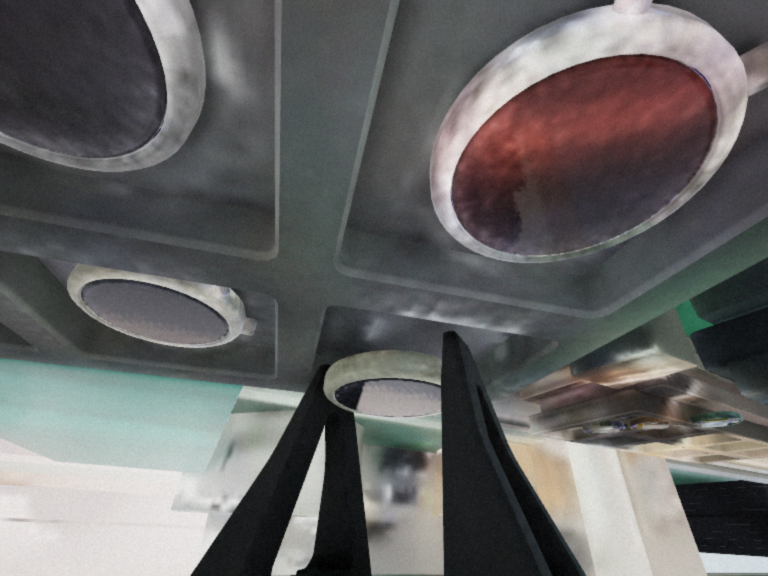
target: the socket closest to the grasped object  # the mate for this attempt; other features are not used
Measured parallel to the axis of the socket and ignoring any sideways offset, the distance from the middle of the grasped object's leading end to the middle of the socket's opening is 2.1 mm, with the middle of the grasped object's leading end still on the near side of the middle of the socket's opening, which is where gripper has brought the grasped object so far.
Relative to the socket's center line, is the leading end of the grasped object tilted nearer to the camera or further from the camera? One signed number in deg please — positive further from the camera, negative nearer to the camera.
1

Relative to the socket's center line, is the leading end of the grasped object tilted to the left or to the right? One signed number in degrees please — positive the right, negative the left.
-1

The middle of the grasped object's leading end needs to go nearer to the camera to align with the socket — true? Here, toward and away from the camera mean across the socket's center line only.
Yes

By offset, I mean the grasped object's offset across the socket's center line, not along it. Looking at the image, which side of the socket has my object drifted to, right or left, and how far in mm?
Left, 6.4 mm

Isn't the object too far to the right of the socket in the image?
No
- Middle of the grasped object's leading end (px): (394, 375)
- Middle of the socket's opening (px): (414, 366)
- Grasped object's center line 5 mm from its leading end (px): (394, 390)
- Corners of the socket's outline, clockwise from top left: (325, 303), (563, 342), (466, 402), (306, 383)
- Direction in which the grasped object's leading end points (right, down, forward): [0.03, -0.82, 0.57]
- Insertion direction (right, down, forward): [0.04, -0.83, 0.56]
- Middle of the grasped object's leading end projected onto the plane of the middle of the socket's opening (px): (394, 369)
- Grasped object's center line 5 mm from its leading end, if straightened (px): (394, 390)
